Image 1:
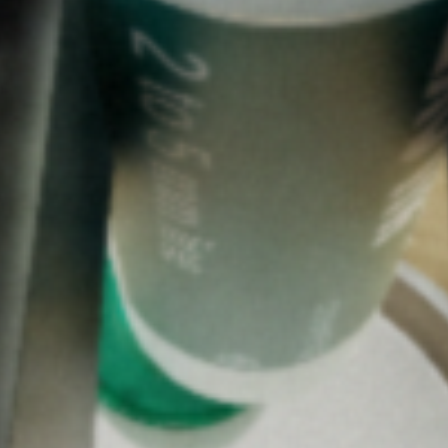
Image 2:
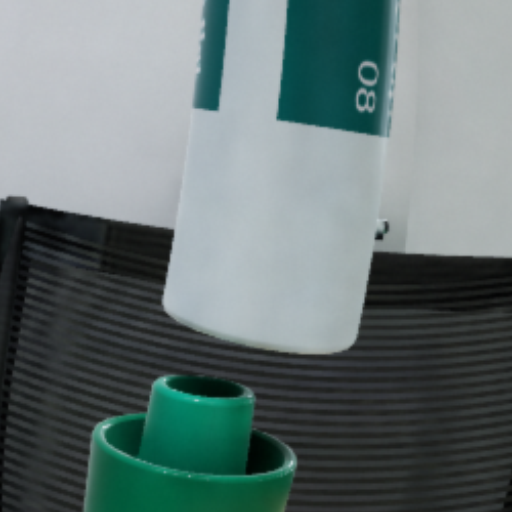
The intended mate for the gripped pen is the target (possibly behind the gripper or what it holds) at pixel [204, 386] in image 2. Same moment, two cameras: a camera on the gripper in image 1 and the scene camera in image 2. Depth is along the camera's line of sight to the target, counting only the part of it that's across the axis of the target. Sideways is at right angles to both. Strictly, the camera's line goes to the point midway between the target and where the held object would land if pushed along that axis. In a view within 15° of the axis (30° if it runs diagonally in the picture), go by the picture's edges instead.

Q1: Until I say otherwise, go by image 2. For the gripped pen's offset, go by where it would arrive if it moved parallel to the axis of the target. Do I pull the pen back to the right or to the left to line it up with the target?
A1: left

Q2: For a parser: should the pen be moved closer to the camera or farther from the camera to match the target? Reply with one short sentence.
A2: It should be moved closer to the camera.

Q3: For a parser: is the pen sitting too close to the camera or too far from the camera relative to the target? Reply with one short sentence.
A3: It is too far from the camera.

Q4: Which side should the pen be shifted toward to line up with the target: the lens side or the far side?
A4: the lens side

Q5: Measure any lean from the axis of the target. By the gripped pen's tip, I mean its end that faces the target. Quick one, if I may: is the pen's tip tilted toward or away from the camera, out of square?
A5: Away

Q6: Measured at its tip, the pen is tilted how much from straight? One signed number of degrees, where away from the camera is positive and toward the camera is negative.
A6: +4°

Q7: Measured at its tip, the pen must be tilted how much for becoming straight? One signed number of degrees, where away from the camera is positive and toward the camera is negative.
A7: -4°

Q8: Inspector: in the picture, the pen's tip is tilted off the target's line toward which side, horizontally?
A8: Left
